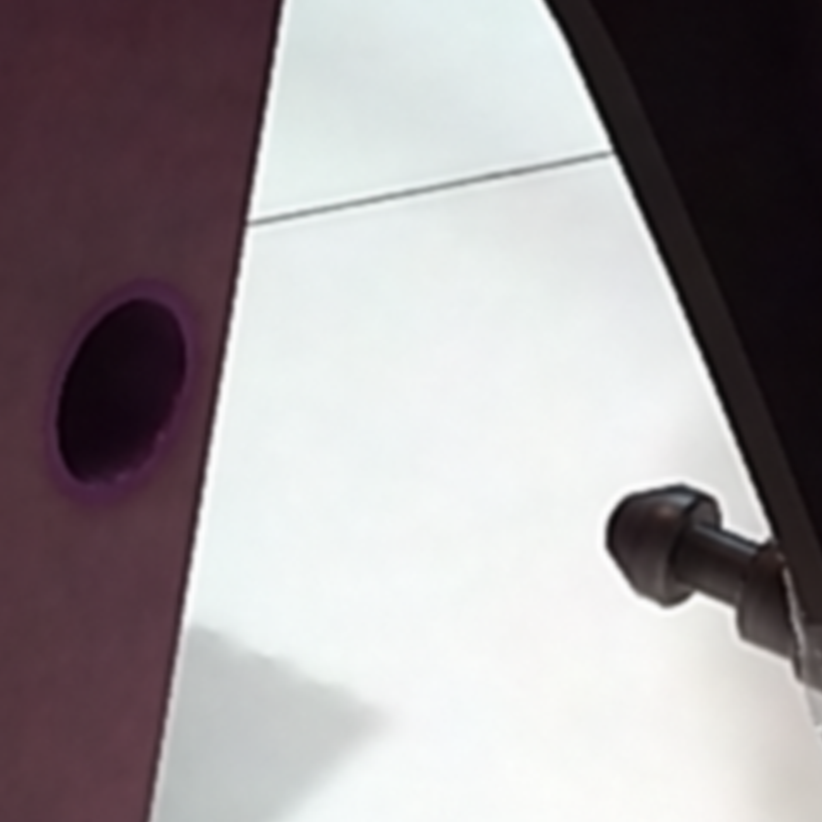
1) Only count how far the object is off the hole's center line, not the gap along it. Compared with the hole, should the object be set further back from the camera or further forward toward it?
Further forward
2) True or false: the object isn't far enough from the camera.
False
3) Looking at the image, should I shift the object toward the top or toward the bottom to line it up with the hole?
Shift it toward the bottom of the image.
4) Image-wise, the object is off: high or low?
High
